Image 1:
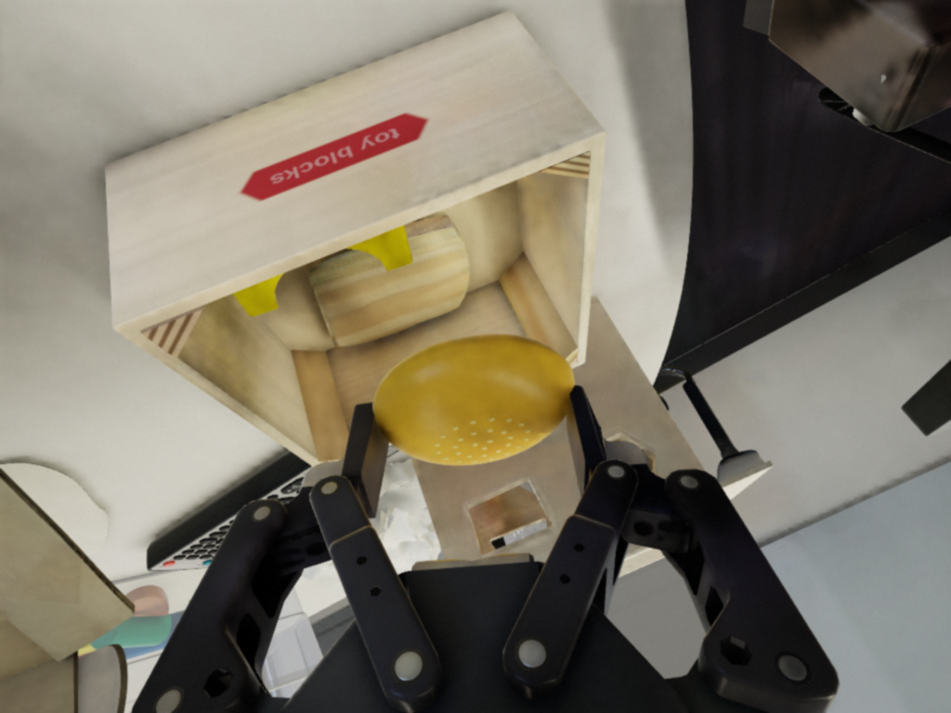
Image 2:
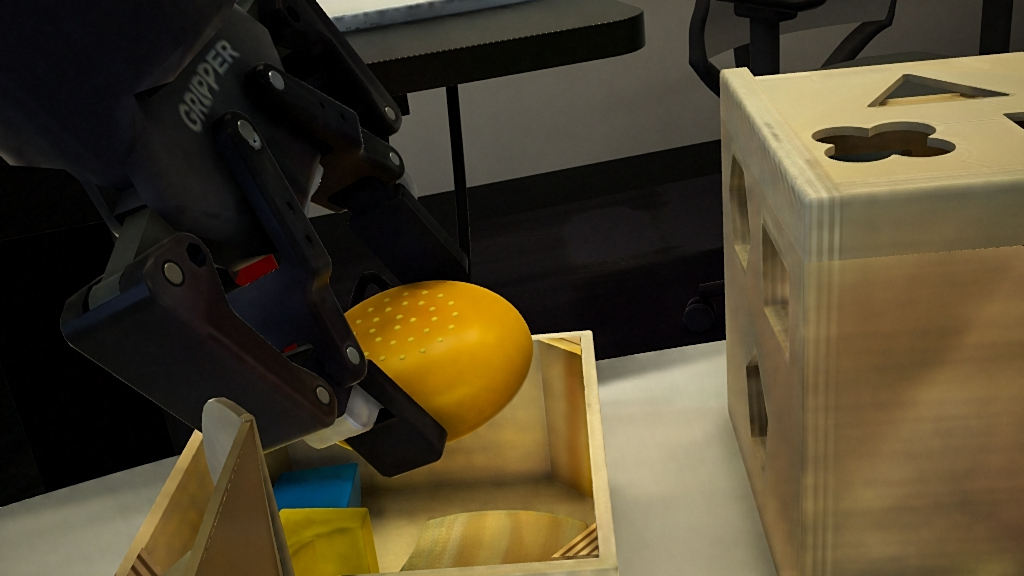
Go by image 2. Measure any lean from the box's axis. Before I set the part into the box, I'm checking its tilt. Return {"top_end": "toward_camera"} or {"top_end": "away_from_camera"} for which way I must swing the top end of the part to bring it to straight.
{"top_end": "away_from_camera"}
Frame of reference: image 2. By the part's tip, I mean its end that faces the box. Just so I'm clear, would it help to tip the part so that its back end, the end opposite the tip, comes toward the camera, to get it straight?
No
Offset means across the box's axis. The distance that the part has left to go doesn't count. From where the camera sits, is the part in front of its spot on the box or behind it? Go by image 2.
behind
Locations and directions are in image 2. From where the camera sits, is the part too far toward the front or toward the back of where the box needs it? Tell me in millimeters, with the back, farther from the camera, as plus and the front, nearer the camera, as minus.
+8 mm
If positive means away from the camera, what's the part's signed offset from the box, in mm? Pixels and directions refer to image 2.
+8 mm
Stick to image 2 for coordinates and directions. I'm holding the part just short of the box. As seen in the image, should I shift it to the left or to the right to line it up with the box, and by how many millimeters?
To the left, 14 mm
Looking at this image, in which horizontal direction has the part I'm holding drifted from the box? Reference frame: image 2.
To the right.
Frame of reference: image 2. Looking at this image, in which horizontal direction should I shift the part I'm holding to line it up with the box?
To the left.
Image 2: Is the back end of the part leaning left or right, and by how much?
Left, 8°
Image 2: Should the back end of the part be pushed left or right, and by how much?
Right, 8°
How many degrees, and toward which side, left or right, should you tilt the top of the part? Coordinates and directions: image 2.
8 degrees, right
